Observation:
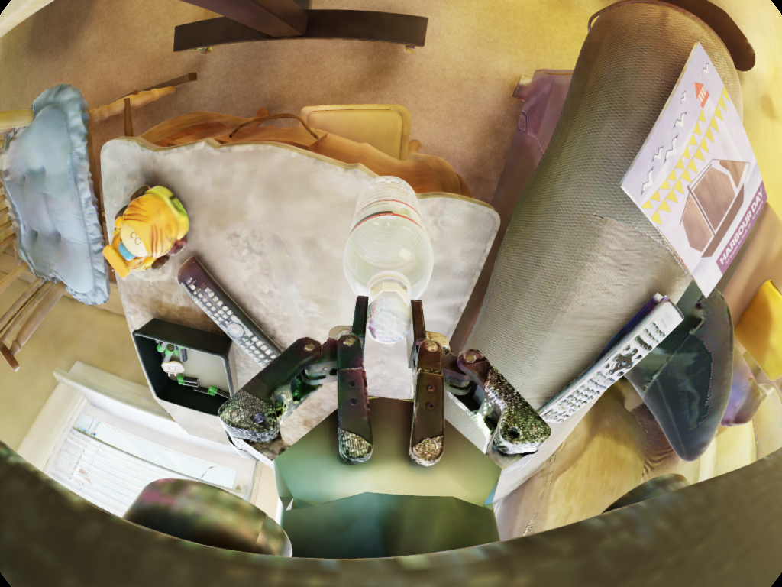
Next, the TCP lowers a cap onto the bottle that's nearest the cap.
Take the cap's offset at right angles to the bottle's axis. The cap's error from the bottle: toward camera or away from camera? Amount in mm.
Away from camera, 6 mm.

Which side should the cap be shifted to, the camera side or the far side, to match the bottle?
The camera side, 6 mm.
